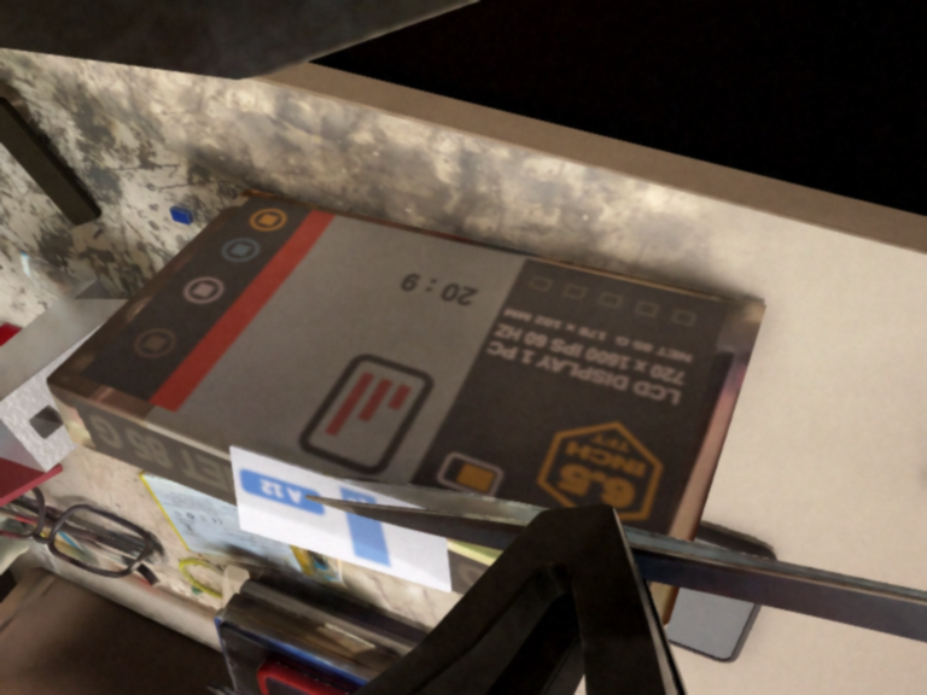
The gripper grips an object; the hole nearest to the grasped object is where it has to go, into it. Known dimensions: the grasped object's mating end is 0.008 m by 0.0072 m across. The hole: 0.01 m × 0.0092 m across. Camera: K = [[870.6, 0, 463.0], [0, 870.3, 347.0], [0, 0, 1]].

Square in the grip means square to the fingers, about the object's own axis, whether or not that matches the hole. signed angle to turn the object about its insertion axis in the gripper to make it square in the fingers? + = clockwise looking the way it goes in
+6.7°
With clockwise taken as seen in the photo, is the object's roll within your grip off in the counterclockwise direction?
Yes
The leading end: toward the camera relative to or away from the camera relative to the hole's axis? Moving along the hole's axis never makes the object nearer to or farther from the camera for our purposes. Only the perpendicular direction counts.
away
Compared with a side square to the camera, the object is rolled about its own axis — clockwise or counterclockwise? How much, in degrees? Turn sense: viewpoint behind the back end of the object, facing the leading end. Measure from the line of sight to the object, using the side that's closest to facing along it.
clockwise, 29.2°
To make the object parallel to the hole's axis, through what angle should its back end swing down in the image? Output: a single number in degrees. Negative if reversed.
0.9
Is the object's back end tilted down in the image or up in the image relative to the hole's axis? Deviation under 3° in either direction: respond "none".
none
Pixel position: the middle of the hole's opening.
(47, 421)
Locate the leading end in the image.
(314, 485)
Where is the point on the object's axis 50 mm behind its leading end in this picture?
(466, 517)
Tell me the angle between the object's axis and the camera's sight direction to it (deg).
38.5°
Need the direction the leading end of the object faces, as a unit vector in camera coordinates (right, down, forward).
[-0.73, -0.02, 0.68]
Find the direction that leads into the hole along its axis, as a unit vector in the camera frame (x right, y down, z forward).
[-0.73, -0.04, 0.68]
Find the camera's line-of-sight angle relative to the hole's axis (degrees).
22.2°
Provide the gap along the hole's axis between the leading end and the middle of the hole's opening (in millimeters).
151 mm
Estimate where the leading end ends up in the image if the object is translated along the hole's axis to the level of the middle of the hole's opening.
(57, 422)
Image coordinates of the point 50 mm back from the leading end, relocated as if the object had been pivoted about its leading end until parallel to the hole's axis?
(466, 521)
